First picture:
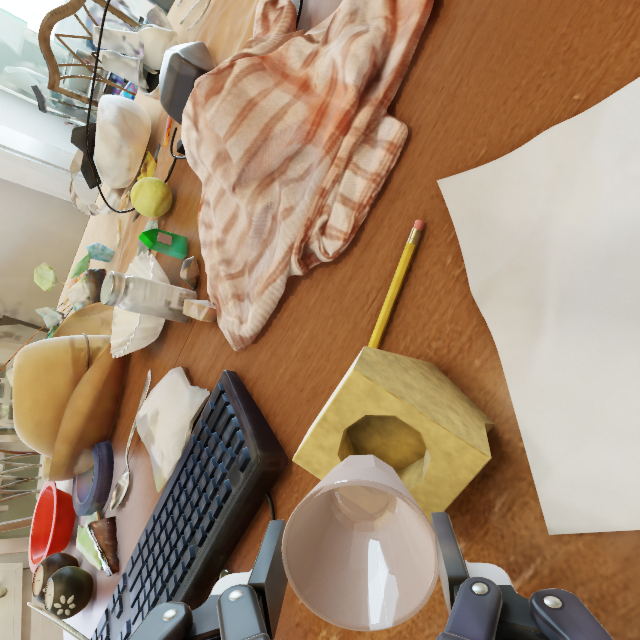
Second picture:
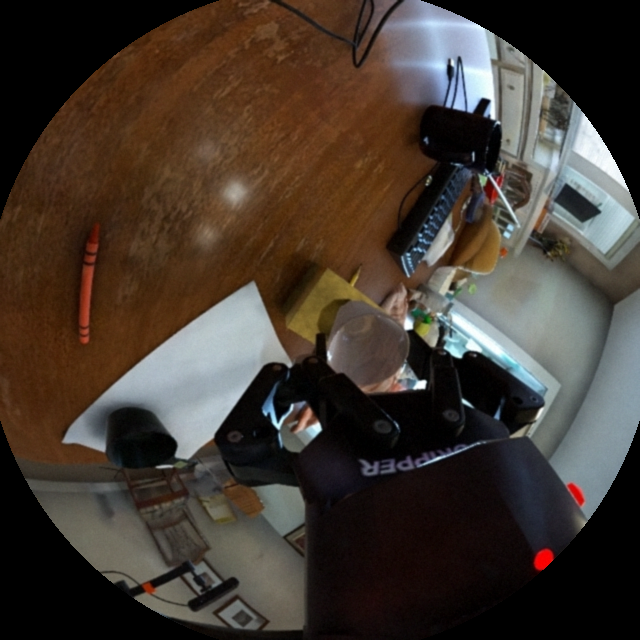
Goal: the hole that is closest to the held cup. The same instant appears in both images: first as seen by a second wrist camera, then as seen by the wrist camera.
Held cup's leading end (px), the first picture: (363, 487)
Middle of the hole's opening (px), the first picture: (382, 455)
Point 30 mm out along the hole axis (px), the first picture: (375, 490)
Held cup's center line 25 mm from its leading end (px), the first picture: (362, 513)
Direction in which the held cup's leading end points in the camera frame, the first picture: [0.12, -0.08, 0.99]
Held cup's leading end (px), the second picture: (355, 318)
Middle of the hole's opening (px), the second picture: (341, 322)
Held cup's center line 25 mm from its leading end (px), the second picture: (360, 331)
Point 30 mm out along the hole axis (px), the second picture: (350, 332)
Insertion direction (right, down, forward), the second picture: [-0.16, -0.26, 0.95]
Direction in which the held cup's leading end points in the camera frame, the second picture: [-0.03, -0.42, 0.91]
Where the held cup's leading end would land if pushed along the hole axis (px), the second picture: (350, 313)
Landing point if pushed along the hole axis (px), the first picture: (368, 469)
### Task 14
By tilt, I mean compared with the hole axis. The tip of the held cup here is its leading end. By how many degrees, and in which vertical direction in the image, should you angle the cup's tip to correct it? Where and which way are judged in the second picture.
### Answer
9.5° down
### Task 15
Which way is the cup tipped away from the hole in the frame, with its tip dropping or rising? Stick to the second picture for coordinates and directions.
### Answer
rising
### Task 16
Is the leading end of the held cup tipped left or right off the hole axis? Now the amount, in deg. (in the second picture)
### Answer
7.6 degrees right
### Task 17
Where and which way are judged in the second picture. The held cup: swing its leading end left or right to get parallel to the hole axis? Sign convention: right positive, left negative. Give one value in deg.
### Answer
-7.6
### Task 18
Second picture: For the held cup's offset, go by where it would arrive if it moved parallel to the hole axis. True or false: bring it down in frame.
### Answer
True
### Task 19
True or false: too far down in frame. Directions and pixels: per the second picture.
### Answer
False
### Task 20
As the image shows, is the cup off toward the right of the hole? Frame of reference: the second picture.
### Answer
Yes
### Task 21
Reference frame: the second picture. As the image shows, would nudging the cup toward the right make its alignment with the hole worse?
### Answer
Yes
